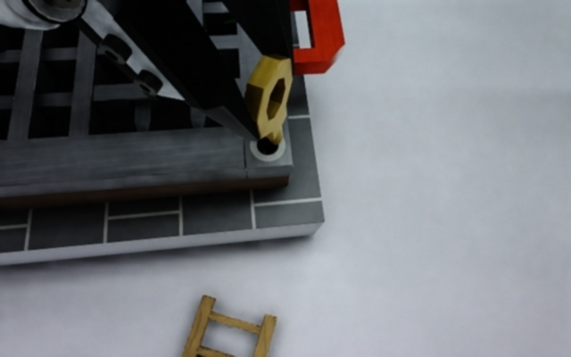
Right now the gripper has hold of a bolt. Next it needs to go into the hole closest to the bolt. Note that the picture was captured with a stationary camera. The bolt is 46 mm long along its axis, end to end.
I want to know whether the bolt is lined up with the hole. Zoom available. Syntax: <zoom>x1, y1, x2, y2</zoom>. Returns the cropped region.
<zoom>230, 80, 330, 180</zoom>
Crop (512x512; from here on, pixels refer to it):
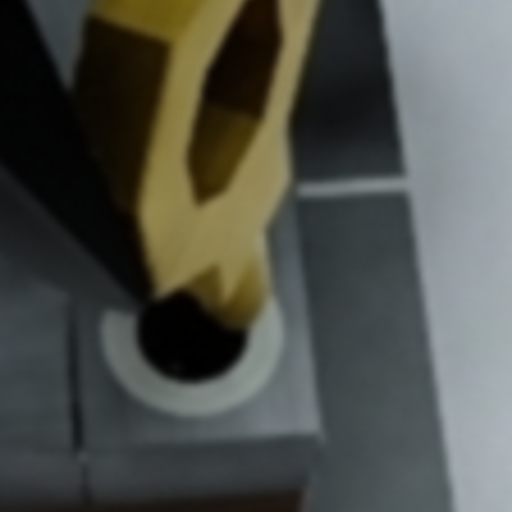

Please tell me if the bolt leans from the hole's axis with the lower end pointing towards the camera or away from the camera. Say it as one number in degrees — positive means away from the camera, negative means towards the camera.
-2

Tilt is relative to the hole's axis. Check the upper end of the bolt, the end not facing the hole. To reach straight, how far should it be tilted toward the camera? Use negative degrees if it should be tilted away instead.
2°

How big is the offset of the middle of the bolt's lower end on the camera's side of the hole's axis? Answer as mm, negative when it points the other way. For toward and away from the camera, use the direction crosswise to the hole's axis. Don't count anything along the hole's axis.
-1

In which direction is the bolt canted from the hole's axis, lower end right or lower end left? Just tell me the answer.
right

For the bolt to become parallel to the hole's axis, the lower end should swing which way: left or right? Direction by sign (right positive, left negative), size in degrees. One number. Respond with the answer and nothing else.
-7
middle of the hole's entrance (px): (192, 330)
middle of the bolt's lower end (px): (238, 311)
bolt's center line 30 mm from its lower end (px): (198, 104)
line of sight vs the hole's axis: 24 deg
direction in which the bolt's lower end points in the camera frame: [0.06, 0.36, 0.93]
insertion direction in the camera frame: [-0.06, 0.32, 0.95]
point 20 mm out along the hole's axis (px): (194, 218)
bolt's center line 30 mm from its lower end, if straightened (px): (253, 122)
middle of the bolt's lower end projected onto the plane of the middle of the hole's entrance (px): (237, 319)
